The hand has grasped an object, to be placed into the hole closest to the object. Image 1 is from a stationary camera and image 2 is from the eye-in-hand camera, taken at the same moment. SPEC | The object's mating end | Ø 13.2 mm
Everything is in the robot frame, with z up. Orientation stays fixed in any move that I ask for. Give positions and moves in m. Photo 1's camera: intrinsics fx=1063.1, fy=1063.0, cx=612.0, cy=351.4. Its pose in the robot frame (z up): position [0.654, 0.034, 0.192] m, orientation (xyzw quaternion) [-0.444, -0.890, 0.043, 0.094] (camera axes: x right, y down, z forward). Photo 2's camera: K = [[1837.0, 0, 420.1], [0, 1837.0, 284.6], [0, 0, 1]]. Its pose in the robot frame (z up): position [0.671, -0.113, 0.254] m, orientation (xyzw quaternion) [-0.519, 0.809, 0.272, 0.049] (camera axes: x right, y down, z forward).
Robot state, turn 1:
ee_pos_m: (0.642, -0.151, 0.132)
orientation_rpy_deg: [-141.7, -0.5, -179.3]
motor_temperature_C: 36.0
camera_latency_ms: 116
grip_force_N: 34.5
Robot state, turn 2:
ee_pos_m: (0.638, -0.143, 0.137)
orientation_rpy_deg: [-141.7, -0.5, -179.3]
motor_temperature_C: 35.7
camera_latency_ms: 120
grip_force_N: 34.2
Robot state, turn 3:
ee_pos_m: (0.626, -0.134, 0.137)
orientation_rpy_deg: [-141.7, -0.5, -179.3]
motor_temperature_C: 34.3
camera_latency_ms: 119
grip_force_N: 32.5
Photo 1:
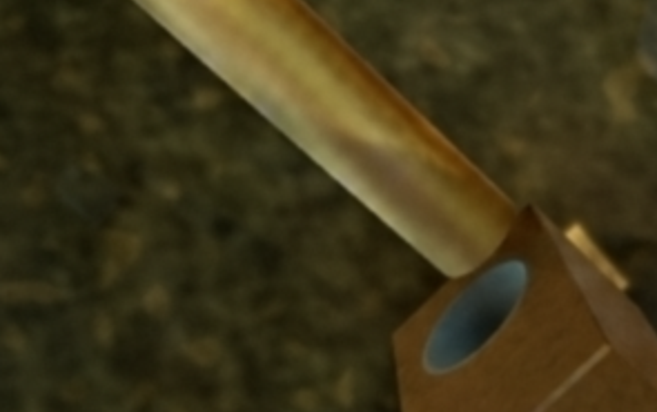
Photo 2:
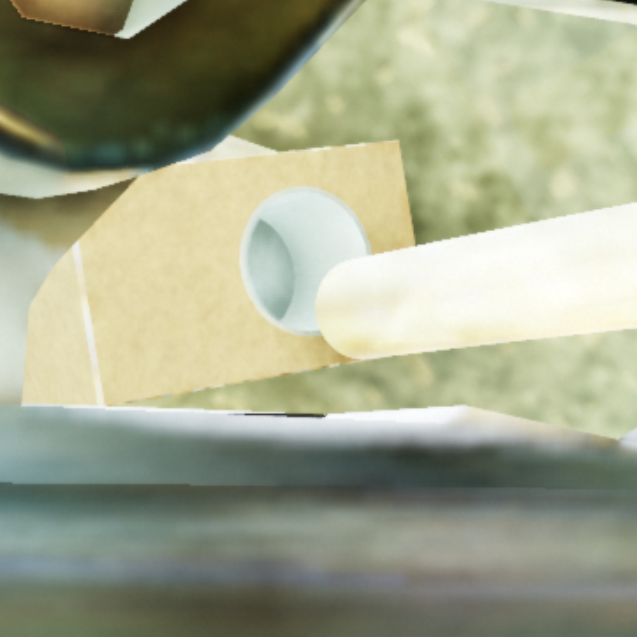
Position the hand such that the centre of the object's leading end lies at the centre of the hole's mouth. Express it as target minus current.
(0.008, 0.004, -0.002)
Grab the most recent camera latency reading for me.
119 ms
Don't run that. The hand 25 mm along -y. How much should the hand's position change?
(0.000, -0.025, 0.000)
